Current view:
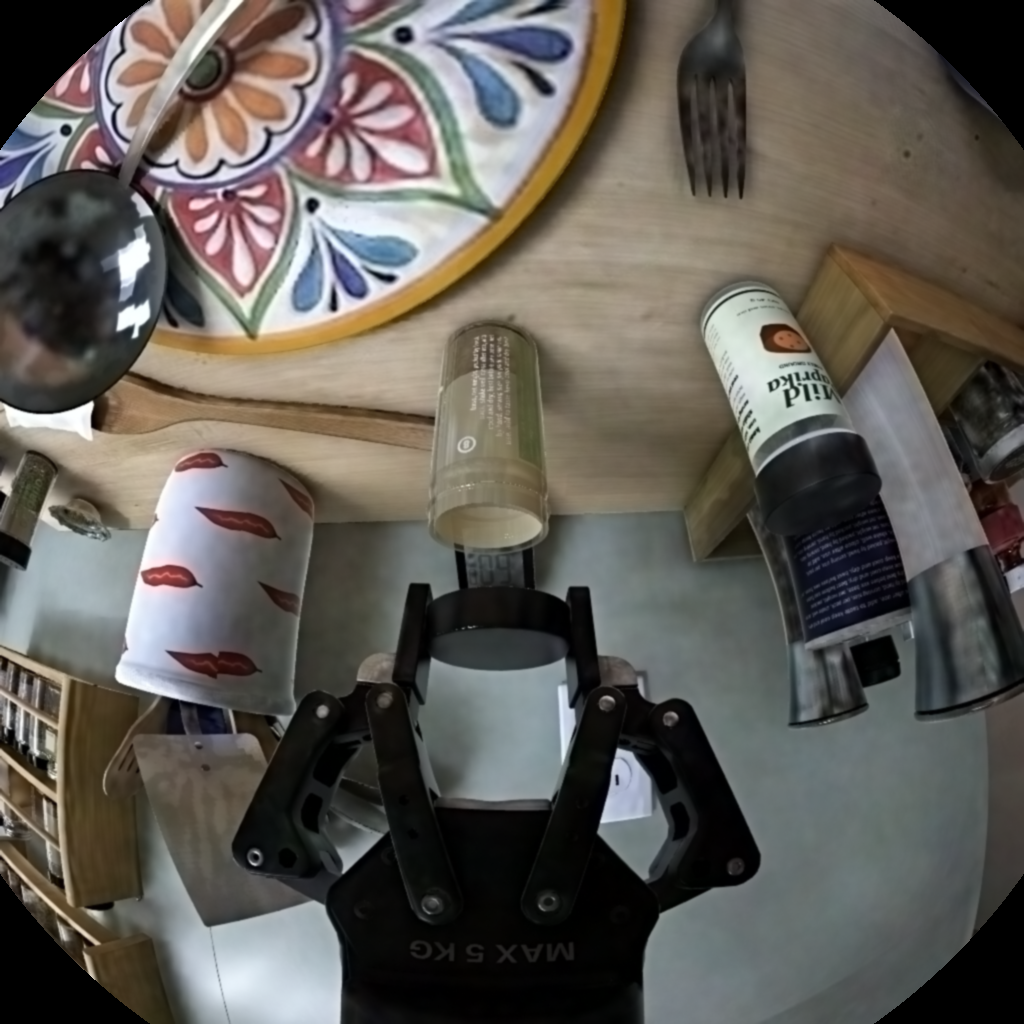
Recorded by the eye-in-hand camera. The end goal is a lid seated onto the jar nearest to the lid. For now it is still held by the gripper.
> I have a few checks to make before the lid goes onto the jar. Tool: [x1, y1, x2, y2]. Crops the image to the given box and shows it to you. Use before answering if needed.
[400, 460, 620, 680]
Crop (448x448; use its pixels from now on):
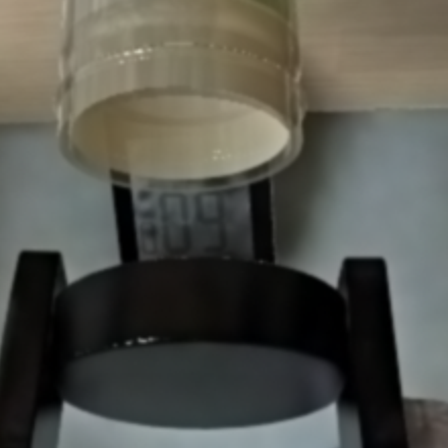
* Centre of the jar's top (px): (179, 147)
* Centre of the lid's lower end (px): (199, 319)
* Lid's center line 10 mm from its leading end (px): (199, 375)
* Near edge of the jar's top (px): (178, 89)
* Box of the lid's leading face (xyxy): [51, 255, 348, 367]
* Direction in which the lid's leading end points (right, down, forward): [-0.01, -0.81, 0.58]
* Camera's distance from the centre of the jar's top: 16.3 cm
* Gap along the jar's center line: 32.9 mm
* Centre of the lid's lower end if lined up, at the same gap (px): (180, 321)
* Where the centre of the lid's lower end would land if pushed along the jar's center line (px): (198, 144)

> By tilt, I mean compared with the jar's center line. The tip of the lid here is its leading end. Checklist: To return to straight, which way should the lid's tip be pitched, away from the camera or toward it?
The tip should be pitched 8.6° toward the camera.

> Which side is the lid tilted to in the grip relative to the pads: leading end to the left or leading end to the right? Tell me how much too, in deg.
1.0° left

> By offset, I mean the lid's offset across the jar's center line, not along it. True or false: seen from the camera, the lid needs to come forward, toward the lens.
False

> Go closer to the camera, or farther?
Farther.

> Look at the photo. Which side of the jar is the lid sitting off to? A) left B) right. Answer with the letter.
B

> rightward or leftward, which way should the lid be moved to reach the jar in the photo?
leftward
